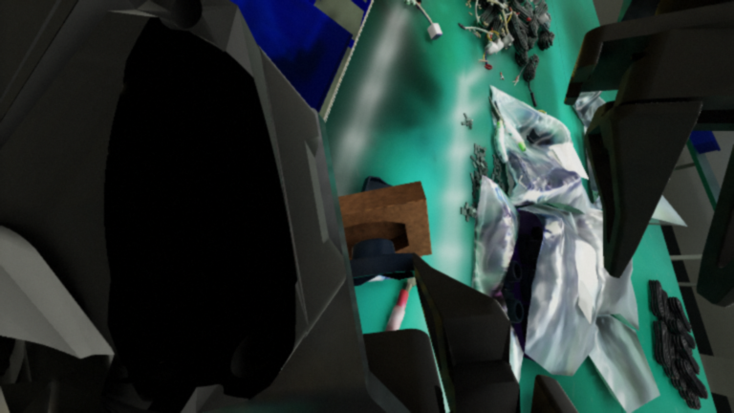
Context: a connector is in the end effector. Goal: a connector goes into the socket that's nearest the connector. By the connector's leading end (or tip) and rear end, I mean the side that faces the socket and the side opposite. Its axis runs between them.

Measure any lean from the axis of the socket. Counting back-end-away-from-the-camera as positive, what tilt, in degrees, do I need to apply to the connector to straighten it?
-23 degrees
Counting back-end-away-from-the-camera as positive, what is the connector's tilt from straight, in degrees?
23 degrees
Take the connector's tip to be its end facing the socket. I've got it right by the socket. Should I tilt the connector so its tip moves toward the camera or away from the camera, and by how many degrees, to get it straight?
Tip away from the camera, 23°
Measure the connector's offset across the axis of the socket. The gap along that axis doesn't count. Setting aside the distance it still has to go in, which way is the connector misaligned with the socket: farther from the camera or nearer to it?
Nearer
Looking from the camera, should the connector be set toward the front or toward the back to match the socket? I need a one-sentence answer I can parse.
It should be set toward the back.
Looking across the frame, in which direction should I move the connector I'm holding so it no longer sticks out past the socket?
To the left.
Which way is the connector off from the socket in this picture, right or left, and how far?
Right, 2.7 mm
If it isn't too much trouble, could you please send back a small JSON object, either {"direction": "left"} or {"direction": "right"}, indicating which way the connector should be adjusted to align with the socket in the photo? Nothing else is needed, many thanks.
{"direction": "left"}
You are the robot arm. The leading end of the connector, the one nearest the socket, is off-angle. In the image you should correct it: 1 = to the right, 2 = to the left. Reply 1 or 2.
1
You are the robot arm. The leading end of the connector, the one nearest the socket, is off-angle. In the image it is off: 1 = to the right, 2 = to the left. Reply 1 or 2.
2
